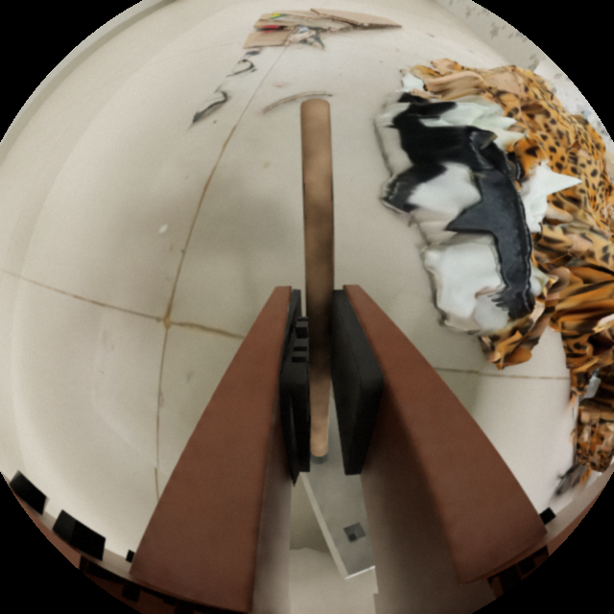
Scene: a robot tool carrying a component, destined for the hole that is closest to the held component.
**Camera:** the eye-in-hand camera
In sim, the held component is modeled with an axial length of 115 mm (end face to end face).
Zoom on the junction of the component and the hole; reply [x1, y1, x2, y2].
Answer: [280, 380, 380, 480]
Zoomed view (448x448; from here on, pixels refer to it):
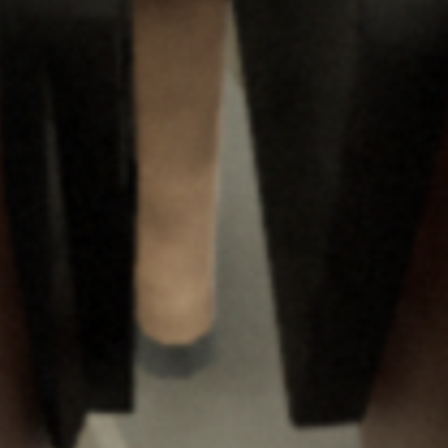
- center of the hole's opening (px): [175, 341]
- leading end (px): [175, 312]
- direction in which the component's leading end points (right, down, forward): [0.03, 0.93, 0.36]
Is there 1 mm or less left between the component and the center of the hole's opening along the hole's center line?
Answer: no
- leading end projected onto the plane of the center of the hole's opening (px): [176, 362]
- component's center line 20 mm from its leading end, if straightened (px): [172, 174]
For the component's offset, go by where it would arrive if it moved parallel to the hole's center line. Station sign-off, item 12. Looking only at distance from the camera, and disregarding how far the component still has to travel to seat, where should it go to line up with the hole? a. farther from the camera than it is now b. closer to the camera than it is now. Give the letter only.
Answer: a
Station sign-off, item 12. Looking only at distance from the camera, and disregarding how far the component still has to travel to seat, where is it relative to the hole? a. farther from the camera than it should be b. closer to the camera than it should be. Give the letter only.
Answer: b
